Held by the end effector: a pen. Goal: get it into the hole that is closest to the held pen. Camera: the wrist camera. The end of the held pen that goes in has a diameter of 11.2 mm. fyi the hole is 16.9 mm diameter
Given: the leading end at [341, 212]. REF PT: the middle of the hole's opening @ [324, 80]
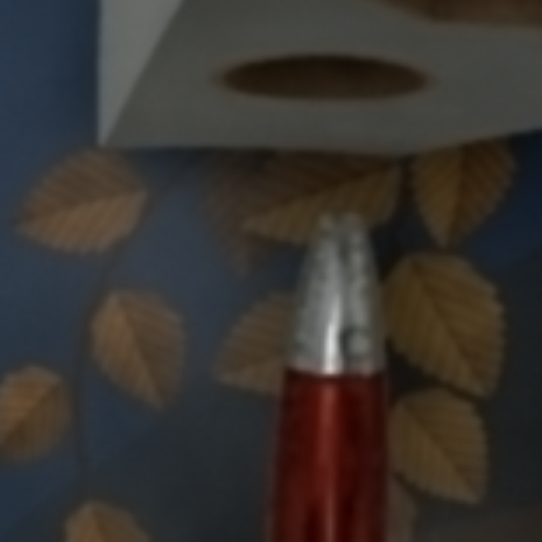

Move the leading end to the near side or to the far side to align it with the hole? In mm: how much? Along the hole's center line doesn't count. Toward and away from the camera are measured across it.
9 mm to the near side

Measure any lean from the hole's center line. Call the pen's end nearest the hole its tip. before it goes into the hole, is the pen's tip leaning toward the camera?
yes

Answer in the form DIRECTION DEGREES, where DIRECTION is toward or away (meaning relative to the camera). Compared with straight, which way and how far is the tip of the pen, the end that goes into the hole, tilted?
toward 5

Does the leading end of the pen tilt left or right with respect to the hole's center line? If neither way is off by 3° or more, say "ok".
ok

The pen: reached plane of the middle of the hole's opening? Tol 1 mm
No

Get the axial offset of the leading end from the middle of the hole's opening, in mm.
11

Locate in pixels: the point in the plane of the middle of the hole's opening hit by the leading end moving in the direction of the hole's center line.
[342, 100]
